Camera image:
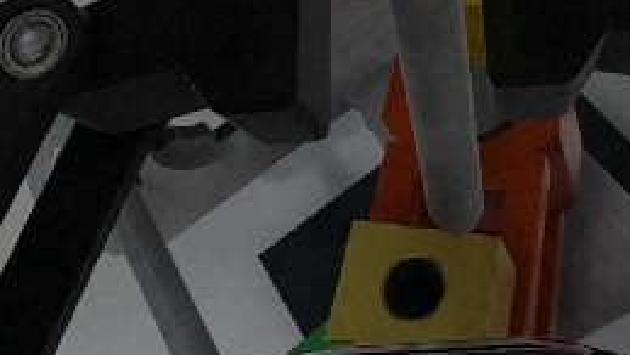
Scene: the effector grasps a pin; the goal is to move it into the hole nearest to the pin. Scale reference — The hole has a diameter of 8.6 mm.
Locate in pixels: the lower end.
(458, 221)
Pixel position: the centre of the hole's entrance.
(413, 287)
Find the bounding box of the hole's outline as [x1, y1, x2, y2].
[384, 258, 442, 318]
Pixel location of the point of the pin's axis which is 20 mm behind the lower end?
(446, 138)
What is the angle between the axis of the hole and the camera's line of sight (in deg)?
22
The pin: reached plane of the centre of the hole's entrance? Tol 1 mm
no
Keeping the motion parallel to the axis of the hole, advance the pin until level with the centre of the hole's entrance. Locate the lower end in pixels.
(466, 236)
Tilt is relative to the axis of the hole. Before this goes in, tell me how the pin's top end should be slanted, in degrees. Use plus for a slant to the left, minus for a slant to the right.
+7°
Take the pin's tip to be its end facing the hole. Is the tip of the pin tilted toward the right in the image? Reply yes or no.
no
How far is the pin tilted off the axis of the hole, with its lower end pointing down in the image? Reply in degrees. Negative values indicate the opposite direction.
+11
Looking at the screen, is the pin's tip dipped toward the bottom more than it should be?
Yes
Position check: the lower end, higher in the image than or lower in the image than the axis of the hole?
higher
